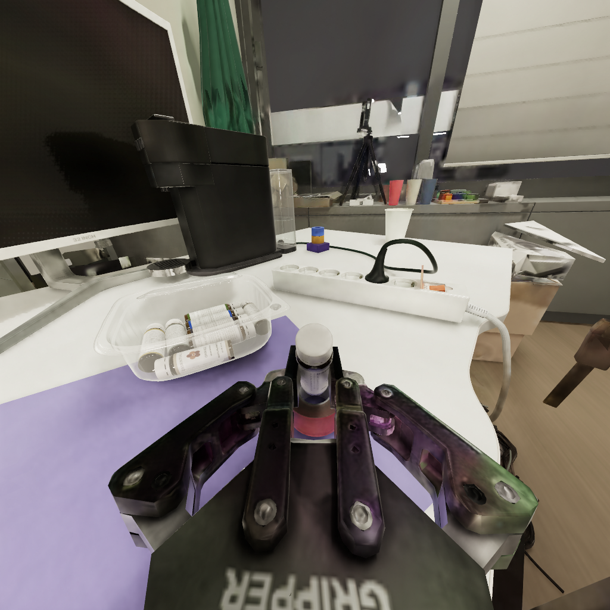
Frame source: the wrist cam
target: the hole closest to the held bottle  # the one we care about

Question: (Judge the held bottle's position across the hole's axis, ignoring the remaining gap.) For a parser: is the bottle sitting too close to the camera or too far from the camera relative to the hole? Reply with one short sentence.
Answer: It is too far from the camera.

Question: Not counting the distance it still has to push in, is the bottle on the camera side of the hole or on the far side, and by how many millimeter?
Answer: On the far side, 2 mm.

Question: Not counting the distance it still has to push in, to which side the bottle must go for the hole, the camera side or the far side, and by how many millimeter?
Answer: To the camera side, 2 mm.

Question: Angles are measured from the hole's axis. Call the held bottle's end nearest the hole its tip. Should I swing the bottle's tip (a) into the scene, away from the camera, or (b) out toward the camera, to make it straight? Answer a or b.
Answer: b

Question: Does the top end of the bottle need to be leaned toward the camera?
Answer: No
